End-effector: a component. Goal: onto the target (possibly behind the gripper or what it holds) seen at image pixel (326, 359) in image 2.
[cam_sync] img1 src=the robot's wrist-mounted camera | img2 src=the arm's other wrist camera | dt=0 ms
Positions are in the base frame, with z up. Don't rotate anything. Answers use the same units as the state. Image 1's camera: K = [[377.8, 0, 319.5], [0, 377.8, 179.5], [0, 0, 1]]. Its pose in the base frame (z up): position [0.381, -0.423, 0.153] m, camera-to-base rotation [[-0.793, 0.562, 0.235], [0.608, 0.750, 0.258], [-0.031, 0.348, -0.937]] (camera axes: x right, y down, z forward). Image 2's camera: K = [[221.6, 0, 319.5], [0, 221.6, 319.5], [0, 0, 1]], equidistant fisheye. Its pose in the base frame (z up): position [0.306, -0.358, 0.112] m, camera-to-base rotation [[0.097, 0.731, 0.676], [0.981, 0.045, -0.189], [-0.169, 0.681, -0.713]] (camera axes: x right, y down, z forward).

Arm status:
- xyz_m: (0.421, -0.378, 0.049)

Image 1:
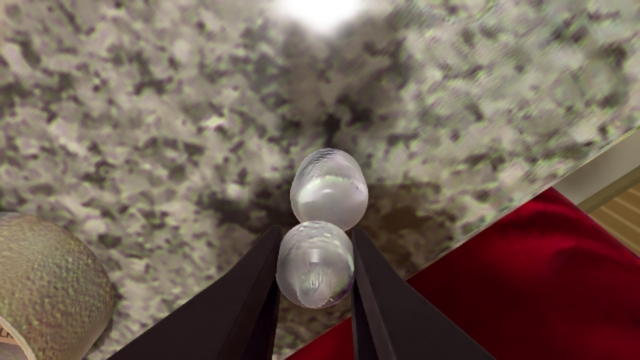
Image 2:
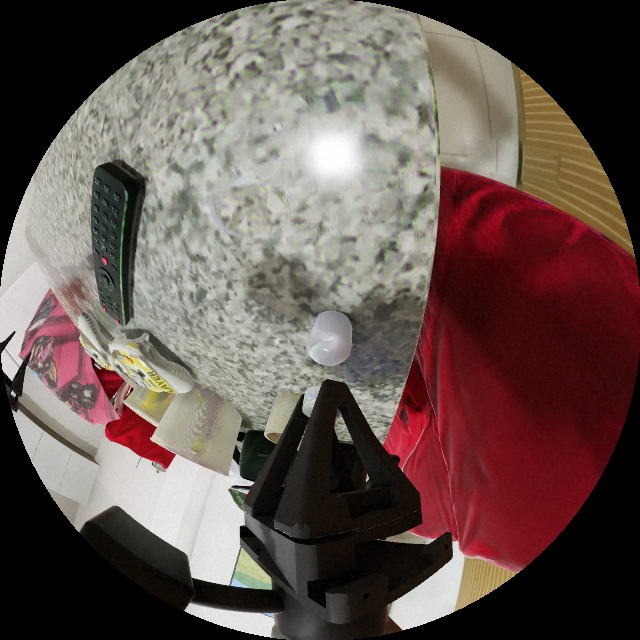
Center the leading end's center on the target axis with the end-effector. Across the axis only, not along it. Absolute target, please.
(0.415, -0.380, 0.049)

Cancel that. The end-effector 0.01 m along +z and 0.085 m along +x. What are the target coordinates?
(0.506, -0.378, 0.059)
